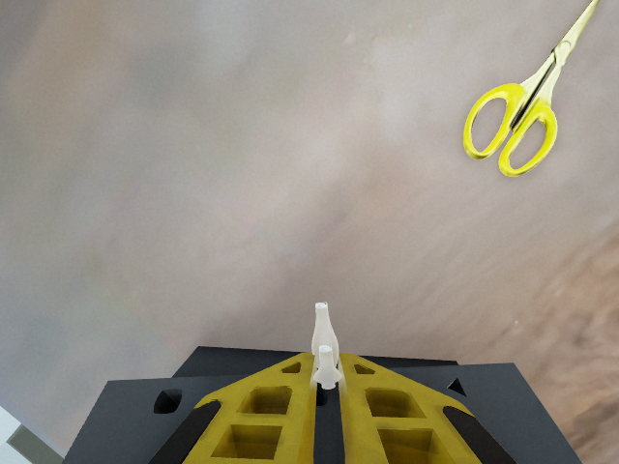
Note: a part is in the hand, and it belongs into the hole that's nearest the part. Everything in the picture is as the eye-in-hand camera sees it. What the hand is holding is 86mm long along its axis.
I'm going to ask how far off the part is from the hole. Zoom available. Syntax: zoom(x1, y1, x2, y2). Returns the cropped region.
zoom(270, 320, 370, 420)
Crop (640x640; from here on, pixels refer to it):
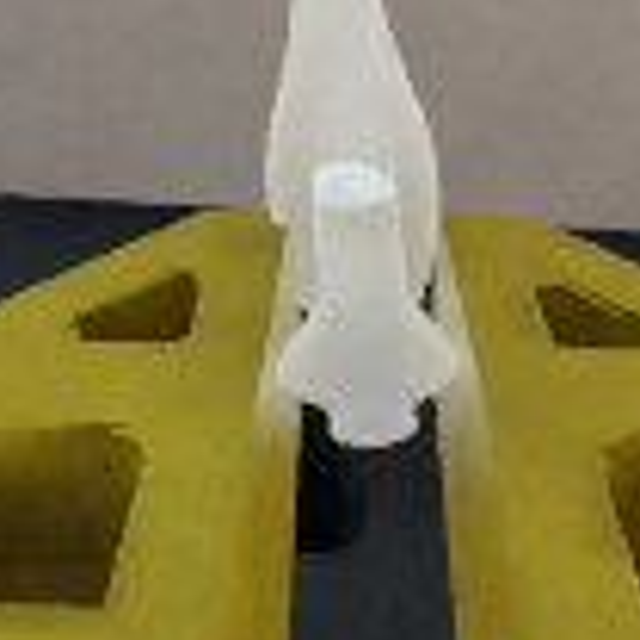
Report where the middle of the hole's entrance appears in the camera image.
[293, 475]
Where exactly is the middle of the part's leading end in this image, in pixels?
[373, 428]
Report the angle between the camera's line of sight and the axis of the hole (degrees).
18°
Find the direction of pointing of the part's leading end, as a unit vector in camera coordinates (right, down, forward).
[0.07, 0.64, 0.77]
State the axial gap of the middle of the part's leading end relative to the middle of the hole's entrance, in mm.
3 mm
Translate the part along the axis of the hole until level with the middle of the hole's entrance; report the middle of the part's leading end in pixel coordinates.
[371, 441]
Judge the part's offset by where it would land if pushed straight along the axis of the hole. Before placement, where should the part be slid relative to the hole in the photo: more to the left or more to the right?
It should be slid more to the left.
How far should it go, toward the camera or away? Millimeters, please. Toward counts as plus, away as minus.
+3 mm
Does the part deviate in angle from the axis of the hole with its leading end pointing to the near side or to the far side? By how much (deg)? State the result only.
Far side, 13°
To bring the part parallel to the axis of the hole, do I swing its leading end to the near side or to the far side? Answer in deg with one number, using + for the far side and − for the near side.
-13
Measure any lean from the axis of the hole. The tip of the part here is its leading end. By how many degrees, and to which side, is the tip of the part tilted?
3° to the right
